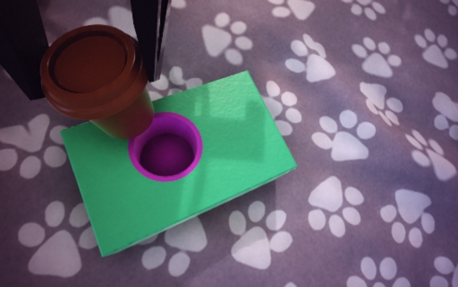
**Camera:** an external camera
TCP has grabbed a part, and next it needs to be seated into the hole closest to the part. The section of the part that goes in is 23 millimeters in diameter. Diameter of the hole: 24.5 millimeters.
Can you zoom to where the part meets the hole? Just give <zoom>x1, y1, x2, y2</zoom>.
<zoom>10, 10, 210, 210</zoom>
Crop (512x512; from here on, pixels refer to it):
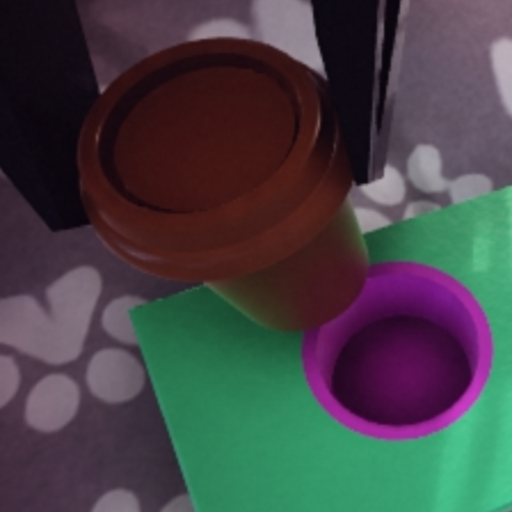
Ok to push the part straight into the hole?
No. Tilt the part's rear end 9° to the right and 9° nearer to the camera, pivoting on its bottom. Shift the part 11 mm to the right and 13 mm nearer to the camera. Then slide it straight in.
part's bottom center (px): (304,274)
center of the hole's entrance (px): (399,347)
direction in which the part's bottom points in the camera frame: [0.02, 0.40, 0.92]
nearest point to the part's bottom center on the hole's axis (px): (398,337)
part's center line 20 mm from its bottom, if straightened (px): (279,210)
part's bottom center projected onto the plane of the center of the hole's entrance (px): (309,287)
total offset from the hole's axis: 17 mm
